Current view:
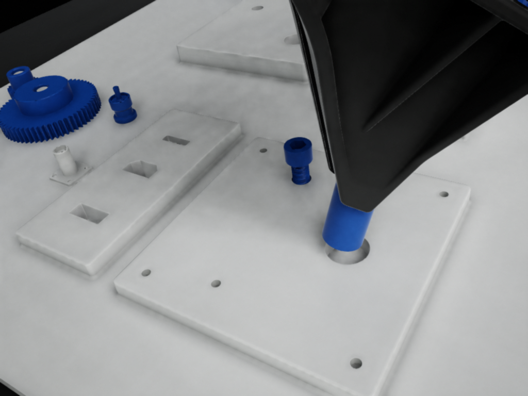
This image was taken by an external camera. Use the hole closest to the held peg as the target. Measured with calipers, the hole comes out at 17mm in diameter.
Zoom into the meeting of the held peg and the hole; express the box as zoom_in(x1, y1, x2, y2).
zoom_in(280, 190, 390, 300)
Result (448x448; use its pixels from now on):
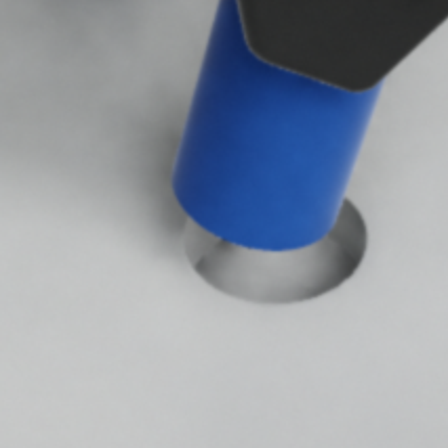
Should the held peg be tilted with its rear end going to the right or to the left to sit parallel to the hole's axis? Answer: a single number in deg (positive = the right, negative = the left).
-15
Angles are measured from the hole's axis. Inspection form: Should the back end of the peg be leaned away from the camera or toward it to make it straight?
The back end should be leaned 2° toward the camera.
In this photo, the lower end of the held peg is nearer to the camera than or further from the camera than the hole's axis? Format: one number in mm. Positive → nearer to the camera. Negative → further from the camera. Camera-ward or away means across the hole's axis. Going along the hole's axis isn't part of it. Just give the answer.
-0.3
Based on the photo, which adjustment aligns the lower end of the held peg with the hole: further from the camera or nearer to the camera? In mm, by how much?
nearer, 0.3 mm
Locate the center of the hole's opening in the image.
(274, 235)
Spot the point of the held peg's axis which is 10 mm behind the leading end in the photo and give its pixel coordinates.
(278, 116)
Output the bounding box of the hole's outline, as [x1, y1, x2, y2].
[184, 173, 365, 301]
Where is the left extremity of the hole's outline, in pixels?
(183, 238)
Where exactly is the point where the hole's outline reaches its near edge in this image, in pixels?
(277, 302)
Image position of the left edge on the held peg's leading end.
(170, 181)
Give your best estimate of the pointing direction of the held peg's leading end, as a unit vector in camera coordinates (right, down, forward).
[-0.13, 0.77, 0.62]
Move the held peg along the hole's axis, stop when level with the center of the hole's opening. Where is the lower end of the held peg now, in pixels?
(255, 234)
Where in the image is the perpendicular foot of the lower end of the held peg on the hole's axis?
(272, 195)
